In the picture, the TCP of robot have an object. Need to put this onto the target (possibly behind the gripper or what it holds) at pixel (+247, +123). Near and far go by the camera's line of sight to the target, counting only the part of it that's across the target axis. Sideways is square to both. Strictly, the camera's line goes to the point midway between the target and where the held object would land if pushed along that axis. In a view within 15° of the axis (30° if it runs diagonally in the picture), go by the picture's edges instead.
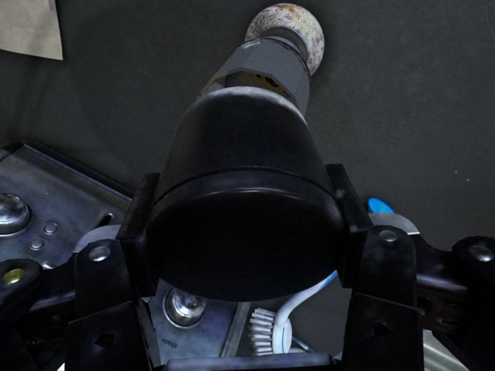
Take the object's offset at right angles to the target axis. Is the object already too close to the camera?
Yes
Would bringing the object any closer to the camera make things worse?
Yes
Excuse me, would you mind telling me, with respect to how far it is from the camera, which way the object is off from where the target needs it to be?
Too near the camera
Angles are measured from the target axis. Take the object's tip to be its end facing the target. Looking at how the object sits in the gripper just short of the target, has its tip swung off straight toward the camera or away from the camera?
Its tip has swung 7° toward the camera.
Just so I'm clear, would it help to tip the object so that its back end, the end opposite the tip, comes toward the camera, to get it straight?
Yes
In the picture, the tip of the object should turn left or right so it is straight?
right
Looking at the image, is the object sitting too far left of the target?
No
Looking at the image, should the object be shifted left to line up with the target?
Yes
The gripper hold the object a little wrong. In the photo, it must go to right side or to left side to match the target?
Left side
